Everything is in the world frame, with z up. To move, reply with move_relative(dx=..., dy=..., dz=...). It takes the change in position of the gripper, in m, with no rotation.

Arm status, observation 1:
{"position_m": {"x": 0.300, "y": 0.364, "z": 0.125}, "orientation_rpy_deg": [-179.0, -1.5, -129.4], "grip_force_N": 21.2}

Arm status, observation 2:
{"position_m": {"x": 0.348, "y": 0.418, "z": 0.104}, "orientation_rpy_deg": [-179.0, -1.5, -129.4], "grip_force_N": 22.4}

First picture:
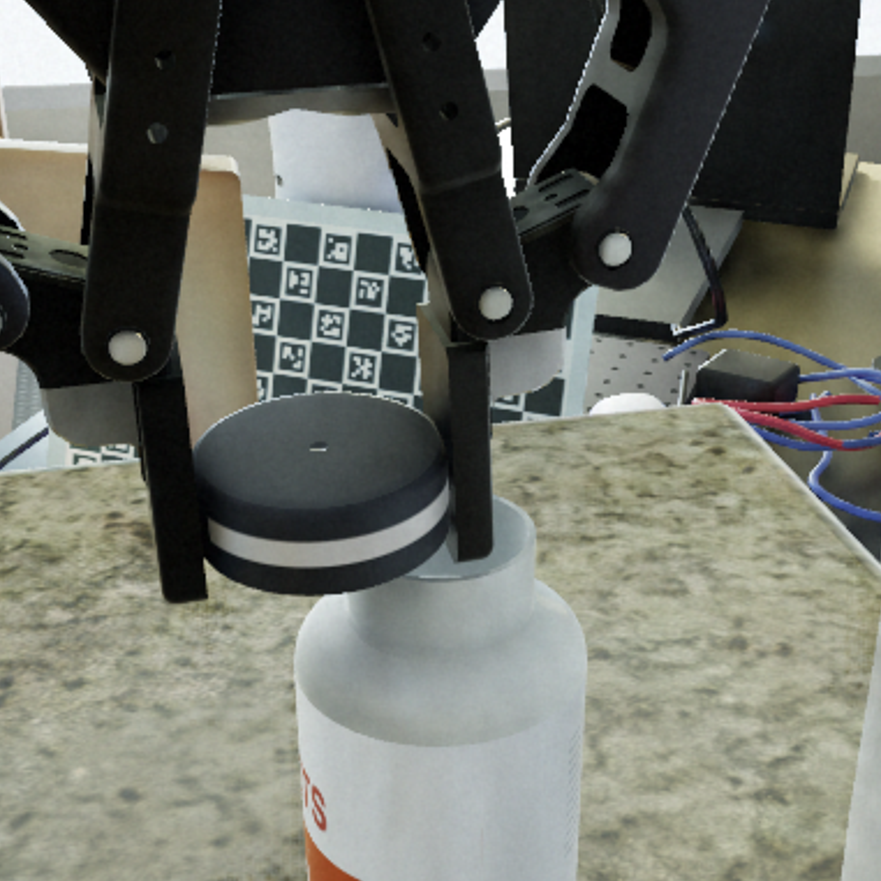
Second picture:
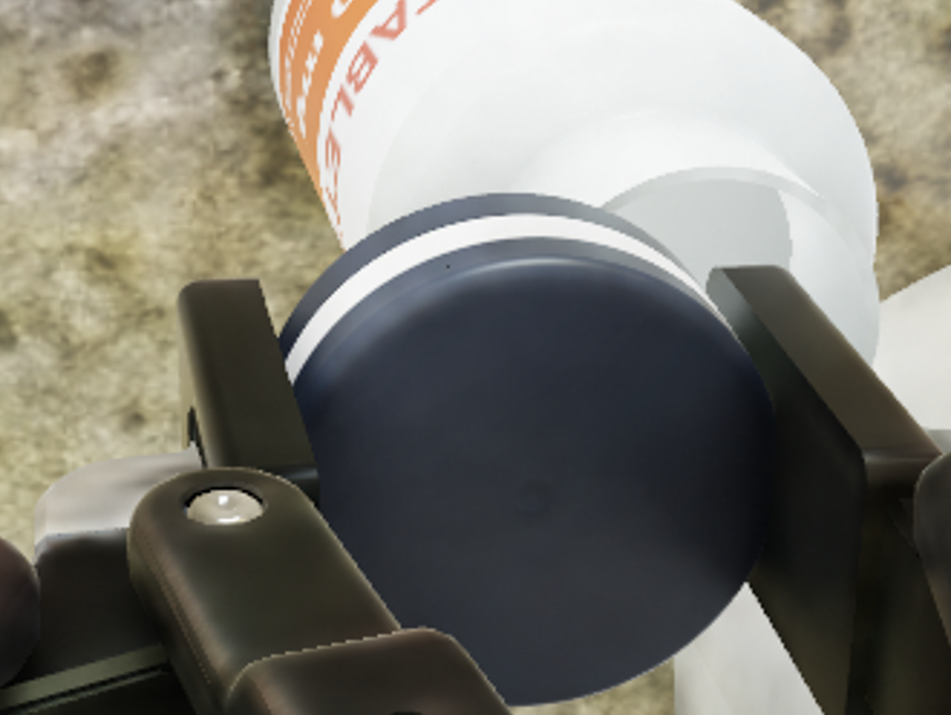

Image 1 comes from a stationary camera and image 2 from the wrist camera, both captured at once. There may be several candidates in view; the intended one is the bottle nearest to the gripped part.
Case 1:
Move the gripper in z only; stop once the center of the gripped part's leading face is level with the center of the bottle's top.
move_relative(dx=0.000, dy=0.000, dz=-0.005)

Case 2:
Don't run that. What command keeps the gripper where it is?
move_relative(dx=0.000, dy=0.000, dz=0.000)
